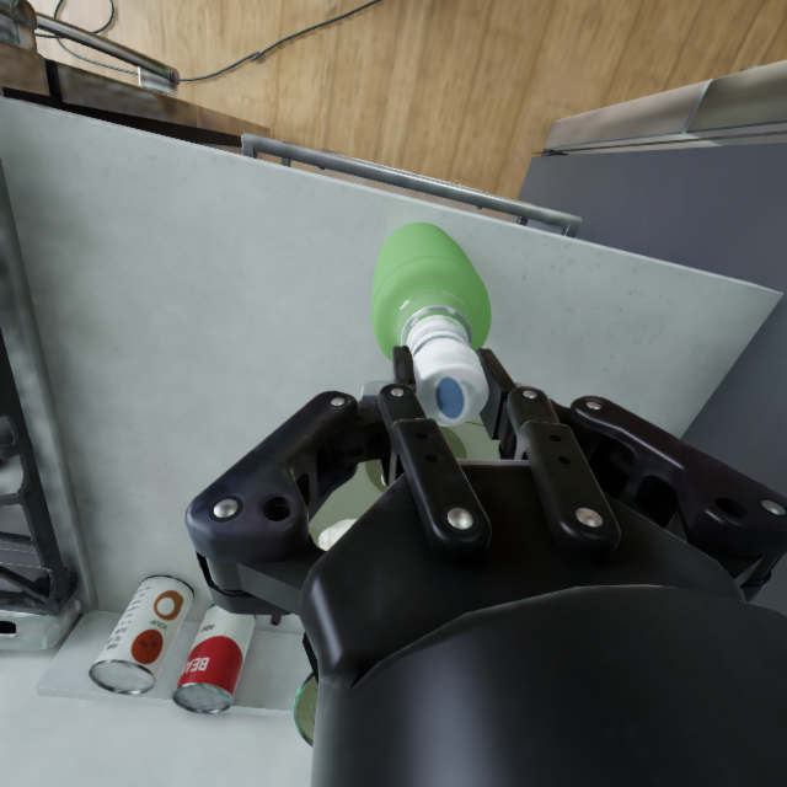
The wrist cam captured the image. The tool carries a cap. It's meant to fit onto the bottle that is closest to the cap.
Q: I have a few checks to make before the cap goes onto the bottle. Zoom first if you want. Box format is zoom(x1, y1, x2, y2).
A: zoom(380, 290, 510, 420)
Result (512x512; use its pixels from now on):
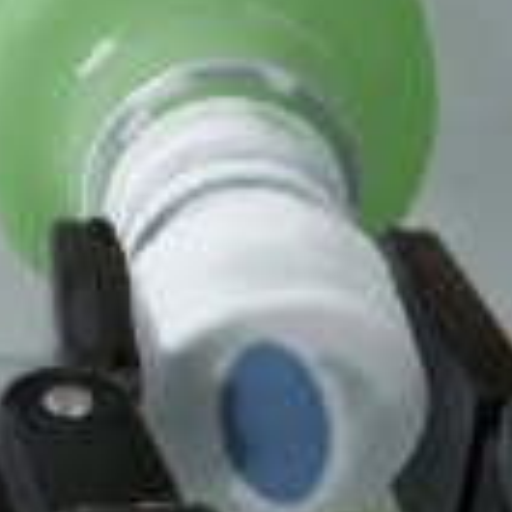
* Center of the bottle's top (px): (241, 283)
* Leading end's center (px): (250, 324)
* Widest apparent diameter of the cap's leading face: 291 px
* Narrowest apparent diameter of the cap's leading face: 232 px
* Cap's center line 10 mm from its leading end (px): (265, 382)
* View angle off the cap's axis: 36.6°
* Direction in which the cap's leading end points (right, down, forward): [-0.04, -0.62, 0.78]
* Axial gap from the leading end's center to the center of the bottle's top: 9 mm
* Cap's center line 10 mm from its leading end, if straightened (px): (262, 369)
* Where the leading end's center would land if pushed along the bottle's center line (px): (240, 284)

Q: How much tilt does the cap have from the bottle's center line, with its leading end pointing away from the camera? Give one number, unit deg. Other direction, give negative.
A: -8.9

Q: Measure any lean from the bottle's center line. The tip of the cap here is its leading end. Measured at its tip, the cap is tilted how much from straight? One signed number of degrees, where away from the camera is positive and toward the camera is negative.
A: -8.9°

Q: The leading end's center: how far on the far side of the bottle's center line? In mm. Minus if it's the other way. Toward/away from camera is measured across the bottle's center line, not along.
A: 0
